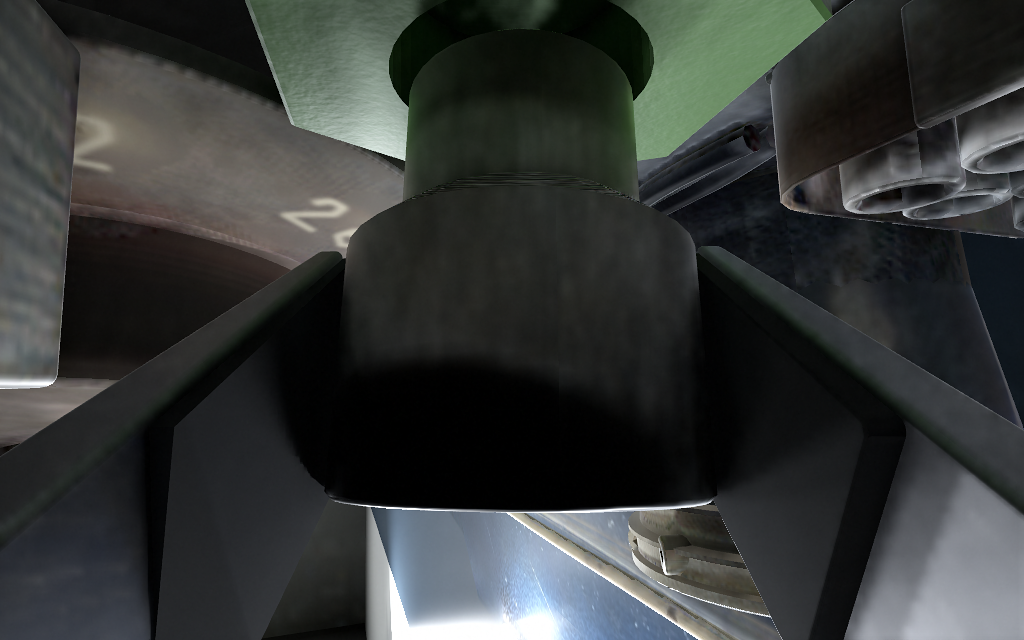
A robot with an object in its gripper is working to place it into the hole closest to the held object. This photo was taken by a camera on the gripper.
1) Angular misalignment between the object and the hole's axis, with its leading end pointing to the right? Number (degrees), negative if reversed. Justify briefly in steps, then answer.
Leading end at (520, 111)
50 mm back along its center line: (520, 398)
If it were straight, that would be at (528, 400)
The difference has a component of 7.6 px to the left
At about 6.39 px/mm, that's 7.6 / 6.39 = 1.2 mm
Its back end leans asin(1.2 / 50) = 1° that way, so its leading end points to the right
Answer: 1
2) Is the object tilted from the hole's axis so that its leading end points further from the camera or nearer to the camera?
further
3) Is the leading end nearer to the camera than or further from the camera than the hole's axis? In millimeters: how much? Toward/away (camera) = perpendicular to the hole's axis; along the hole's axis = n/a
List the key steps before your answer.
Leading end at (520, 111), hole at (520, 81)
Gap along the axis ≈ 2.7 mm
Pushed straight in, it lands at (520, 96)
Its miss has a component of 15.1 px further from the camera
Scale that way ≈ 3.26 px/mm
Offset = 15.1 / 3.26 = 4.6 mm
Answer: further, 4.6 mm
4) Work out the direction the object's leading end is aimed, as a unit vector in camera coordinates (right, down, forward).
[0.01, -0.97, 0.26]
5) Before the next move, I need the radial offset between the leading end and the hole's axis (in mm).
4.6 mm
